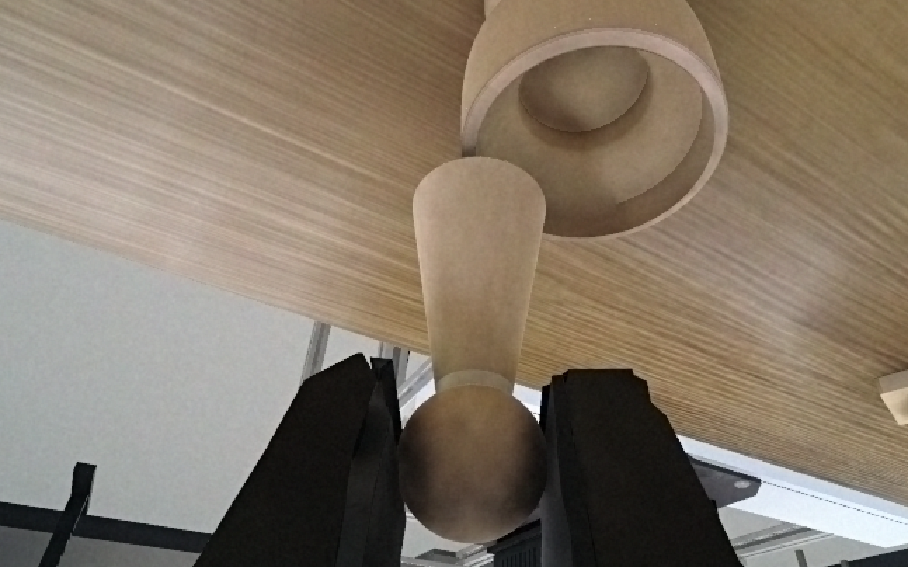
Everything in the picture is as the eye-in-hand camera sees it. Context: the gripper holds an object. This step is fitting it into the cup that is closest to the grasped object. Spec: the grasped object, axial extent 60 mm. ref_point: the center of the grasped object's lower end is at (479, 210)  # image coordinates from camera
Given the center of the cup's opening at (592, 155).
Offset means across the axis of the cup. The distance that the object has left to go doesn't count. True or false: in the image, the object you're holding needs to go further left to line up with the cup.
False
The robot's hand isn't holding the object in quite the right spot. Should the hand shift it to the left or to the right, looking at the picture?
It should shift it to the right.
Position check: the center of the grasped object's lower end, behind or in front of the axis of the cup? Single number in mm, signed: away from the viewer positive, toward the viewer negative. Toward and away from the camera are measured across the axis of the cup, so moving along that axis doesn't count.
7
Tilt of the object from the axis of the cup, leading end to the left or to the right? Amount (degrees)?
Left, 0.6 degrees
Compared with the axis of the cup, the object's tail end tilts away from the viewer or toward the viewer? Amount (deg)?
Toward, 2.4 degrees
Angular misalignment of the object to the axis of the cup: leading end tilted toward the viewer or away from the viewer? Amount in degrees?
Away, 2.4 degrees
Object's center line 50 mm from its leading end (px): (472, 464)
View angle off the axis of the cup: 39.7 degrees
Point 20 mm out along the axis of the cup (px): (604, 235)
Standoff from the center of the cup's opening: 5 mm
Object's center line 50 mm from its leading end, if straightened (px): (470, 470)
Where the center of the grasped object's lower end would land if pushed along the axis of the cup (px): (479, 191)
